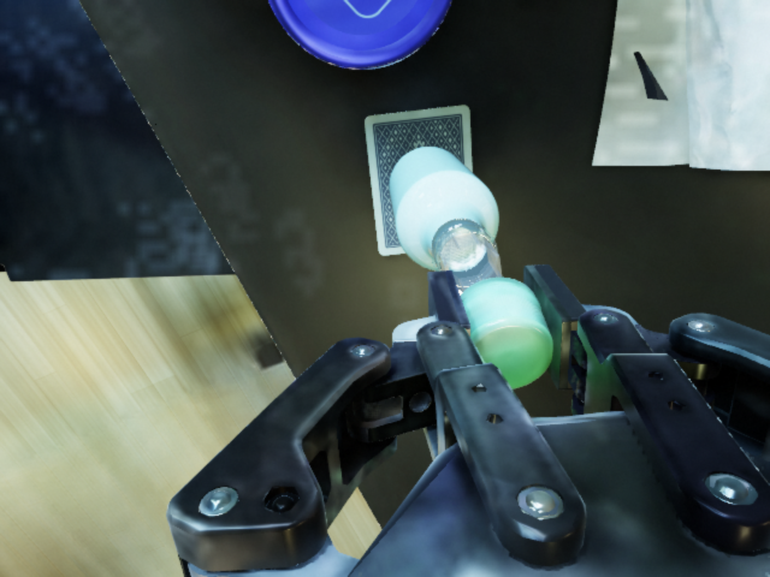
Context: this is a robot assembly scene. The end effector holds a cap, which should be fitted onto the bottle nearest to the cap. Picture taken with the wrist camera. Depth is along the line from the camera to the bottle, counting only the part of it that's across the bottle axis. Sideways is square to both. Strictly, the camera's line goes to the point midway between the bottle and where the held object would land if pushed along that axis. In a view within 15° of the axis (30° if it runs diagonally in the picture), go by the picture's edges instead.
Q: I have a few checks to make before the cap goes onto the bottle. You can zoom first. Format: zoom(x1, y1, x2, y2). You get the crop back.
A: zoom(420, 200, 580, 360)
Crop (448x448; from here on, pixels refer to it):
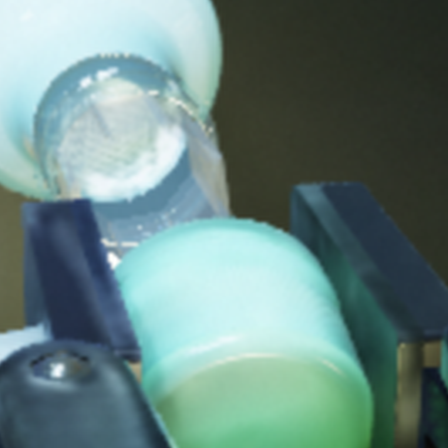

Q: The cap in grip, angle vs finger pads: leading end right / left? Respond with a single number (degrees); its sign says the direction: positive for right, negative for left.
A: 1
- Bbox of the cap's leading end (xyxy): [87, 216, 331, 415]
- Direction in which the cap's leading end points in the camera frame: [-0.01, -0.53, 0.85]

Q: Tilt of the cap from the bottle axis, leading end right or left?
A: Right

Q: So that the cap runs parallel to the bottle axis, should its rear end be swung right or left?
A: Right
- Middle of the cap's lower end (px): (209, 320)
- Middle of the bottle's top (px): (150, 202)
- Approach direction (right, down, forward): [-0.03, -0.37, 0.93]
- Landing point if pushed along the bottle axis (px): (153, 214)
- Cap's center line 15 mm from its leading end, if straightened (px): (242, 383)

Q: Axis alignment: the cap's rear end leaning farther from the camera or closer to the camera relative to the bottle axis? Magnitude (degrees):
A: 9° farther

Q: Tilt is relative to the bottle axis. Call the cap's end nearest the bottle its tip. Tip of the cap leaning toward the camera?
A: Yes

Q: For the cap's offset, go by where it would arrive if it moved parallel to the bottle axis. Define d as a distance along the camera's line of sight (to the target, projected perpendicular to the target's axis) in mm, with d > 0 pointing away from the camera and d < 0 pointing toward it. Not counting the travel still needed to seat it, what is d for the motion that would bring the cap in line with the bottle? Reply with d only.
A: -1.7

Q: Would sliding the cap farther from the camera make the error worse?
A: Yes
